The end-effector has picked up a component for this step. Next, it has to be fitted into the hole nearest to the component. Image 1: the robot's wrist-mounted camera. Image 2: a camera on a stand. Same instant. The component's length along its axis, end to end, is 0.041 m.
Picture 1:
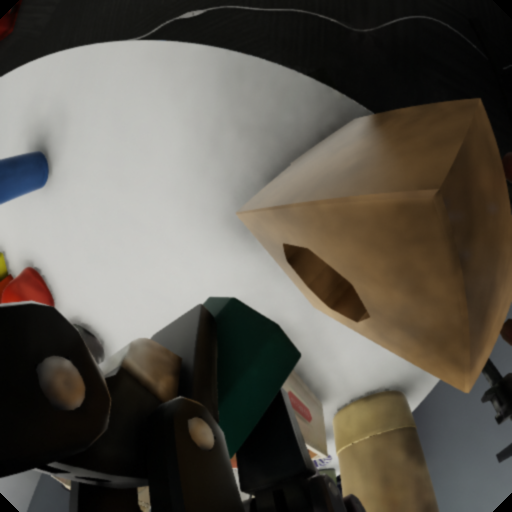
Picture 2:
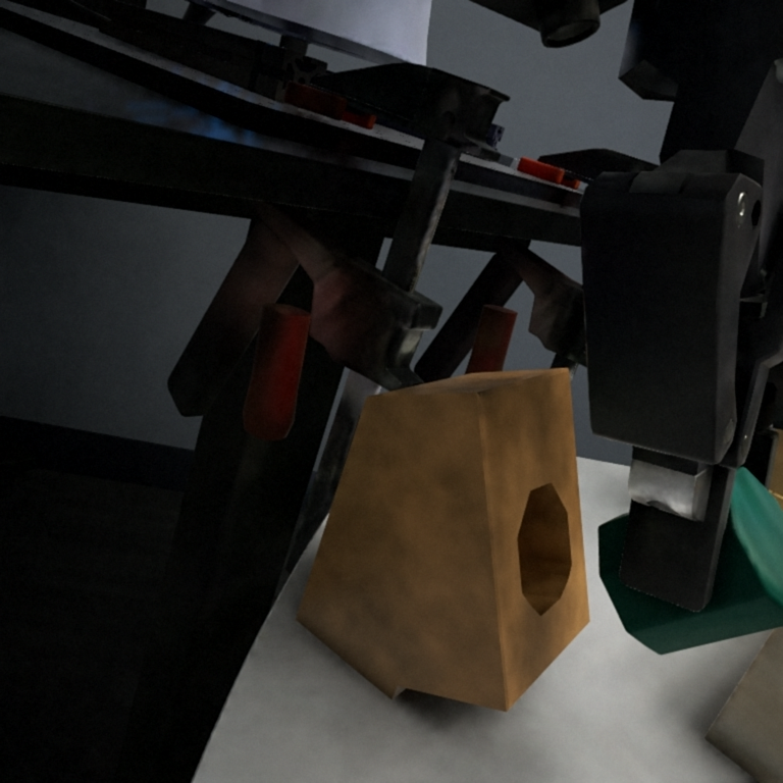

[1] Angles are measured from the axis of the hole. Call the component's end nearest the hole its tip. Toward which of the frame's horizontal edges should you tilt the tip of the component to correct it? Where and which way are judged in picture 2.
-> Toward the top edge
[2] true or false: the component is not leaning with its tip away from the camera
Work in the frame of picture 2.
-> false
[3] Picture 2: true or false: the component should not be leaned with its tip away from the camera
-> true
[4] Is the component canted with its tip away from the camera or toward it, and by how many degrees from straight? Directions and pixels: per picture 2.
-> Tip away from the camera, 13°
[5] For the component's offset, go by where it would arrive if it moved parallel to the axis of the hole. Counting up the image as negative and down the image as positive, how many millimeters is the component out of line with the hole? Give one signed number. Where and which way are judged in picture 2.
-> +7.6 mm
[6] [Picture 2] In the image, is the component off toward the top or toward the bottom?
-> Bottom
